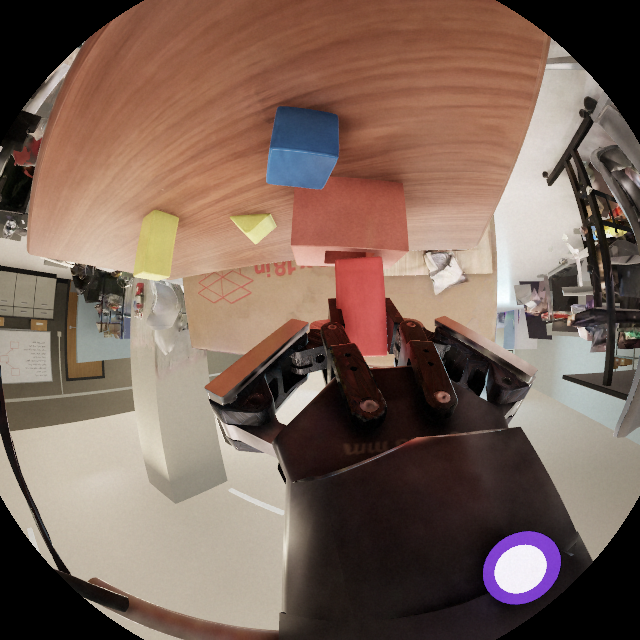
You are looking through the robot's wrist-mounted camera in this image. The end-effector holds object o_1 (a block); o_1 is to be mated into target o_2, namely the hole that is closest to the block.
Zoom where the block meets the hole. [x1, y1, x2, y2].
[290, 180, 500, 390]
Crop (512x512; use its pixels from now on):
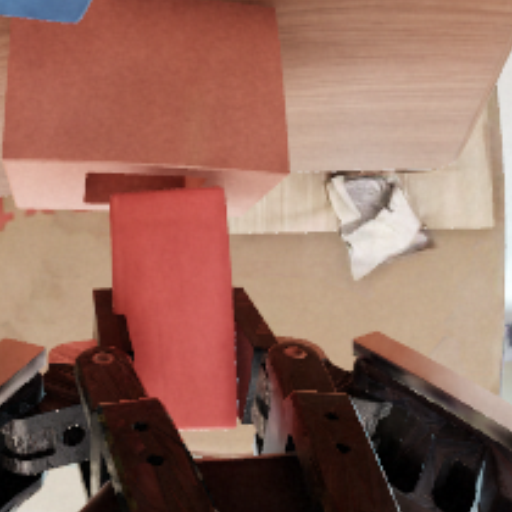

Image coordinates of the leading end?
(169, 202)

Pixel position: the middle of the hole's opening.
(140, 191)

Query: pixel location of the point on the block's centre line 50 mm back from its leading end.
(178, 388)

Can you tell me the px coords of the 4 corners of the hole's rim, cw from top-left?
(86, 171), (207, 178), (185, 208), (82, 203)

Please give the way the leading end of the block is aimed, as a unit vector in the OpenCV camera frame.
[-0.03, -1.00, 0.05]

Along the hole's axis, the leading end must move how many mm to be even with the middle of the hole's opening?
6 mm

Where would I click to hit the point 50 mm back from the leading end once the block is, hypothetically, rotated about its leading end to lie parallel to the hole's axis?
(167, 388)

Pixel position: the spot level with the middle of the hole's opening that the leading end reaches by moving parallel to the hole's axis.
(169, 181)

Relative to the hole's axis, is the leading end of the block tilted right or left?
left

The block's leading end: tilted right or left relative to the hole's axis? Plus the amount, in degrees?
left, 3°

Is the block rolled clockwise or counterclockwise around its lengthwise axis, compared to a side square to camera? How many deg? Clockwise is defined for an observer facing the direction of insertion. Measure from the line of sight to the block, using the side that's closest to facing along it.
counterclockwise, 3°

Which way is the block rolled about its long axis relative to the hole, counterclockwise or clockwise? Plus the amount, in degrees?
counterclockwise, 13°

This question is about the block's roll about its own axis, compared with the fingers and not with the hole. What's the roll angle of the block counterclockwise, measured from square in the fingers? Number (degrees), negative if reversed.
13

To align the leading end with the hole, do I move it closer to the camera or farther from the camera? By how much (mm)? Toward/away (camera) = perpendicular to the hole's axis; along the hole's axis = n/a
Can't tell exactly from this view: probably between 3 mm farther and 14 mm farther. I'd look again from closer, or from another side.
